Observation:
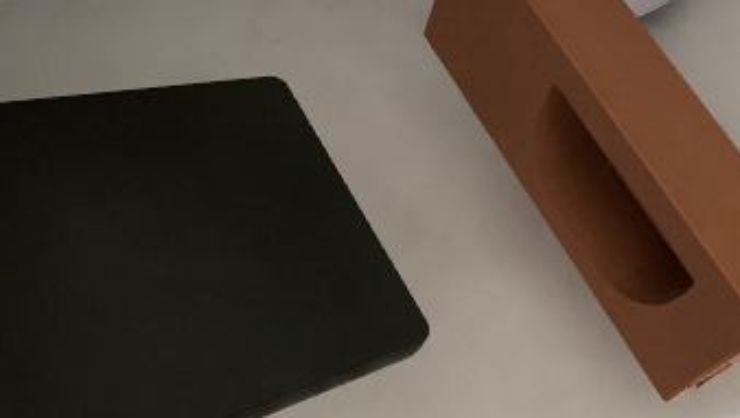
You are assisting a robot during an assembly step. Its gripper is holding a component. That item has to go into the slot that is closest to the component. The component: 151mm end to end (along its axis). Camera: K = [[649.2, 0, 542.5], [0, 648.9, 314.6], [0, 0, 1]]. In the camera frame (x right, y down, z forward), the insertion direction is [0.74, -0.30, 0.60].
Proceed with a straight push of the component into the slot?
Not yet. Move the component 6 mm down in the image. Then push it straight in.
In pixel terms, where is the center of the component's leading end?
(345, 229)
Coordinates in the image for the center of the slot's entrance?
(597, 209)
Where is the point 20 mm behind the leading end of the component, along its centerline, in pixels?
(166, 275)
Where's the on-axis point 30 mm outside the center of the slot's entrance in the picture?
(444, 253)
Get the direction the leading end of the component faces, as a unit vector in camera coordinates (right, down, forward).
[0.75, -0.32, 0.59]
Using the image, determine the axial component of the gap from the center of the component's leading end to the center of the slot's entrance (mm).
43
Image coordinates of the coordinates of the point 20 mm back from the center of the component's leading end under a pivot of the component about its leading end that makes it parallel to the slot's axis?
(165, 272)
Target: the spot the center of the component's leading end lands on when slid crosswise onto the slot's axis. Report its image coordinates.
(358, 278)
